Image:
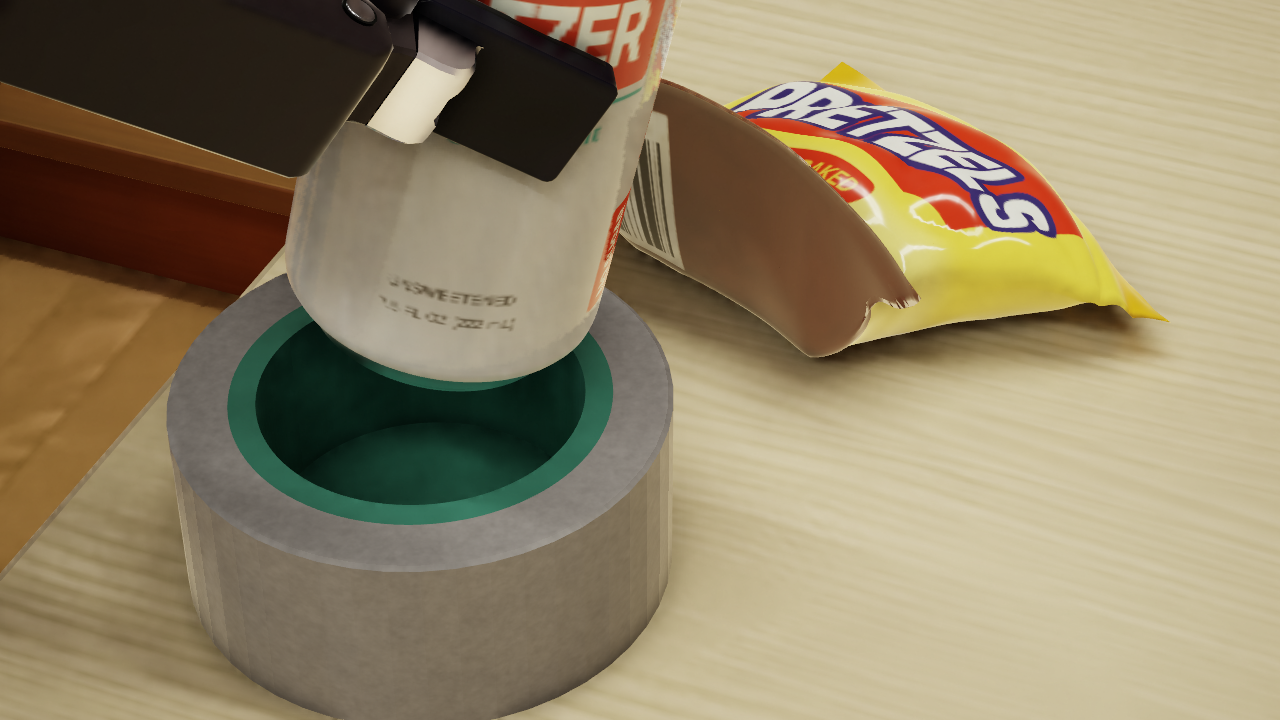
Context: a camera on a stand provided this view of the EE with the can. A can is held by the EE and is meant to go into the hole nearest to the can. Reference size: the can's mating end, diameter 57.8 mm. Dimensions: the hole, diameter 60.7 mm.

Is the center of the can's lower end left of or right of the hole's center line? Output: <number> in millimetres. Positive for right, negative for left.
3.5
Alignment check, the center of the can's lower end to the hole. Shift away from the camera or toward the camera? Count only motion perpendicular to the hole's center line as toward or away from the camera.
Toward
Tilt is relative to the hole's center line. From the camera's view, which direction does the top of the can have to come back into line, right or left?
Left
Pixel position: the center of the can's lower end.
[434, 310]
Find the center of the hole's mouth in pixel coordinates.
[420, 393]
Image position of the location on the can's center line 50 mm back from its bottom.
[484, 87]
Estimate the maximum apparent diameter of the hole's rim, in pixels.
330 px
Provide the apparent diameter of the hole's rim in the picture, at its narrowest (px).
212 px
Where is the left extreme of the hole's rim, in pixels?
[255, 403]
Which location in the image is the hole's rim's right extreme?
[585, 382]
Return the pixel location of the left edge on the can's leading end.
[306, 296]
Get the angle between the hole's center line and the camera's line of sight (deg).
49.7°
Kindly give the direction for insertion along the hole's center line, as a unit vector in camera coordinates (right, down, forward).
[0.00, 0.77, 0.64]
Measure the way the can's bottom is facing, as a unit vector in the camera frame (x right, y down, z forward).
[-0.22, 0.76, 0.62]
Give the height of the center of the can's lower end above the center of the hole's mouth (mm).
13.7 mm
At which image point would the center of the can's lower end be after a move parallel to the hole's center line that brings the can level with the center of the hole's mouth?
[438, 367]
